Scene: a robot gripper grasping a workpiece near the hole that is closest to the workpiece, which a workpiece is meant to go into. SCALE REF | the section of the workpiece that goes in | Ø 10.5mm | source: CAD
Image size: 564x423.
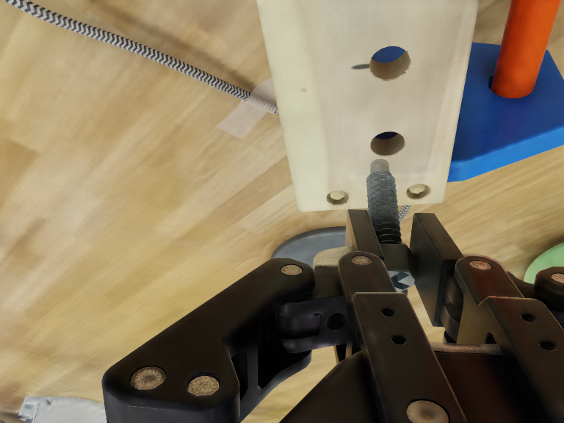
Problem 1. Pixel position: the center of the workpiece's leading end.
(379, 164)
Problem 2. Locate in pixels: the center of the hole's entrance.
(387, 144)
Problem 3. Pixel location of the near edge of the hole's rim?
(386, 132)
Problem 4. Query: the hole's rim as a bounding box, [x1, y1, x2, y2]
[370, 132, 404, 155]
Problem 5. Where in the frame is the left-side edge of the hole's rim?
(370, 147)
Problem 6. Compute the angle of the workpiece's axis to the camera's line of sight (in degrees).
51°
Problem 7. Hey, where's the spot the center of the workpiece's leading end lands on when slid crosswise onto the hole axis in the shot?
(391, 169)
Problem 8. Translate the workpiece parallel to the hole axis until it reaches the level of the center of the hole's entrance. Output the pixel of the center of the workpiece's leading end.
(376, 139)
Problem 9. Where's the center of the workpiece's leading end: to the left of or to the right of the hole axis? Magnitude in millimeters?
left, 4.3 mm
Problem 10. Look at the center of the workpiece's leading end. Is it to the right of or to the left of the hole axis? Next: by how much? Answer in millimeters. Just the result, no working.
left, 4.3 mm
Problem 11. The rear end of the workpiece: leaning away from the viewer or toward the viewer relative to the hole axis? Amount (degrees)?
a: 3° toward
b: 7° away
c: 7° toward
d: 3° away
d
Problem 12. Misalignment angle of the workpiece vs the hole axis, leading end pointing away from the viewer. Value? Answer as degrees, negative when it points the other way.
-3
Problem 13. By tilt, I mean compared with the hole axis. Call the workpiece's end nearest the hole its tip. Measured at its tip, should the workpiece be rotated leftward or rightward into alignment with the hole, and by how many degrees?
Leftward, 2°
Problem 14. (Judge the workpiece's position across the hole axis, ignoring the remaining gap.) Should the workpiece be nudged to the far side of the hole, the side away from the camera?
Yes
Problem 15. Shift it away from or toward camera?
Away
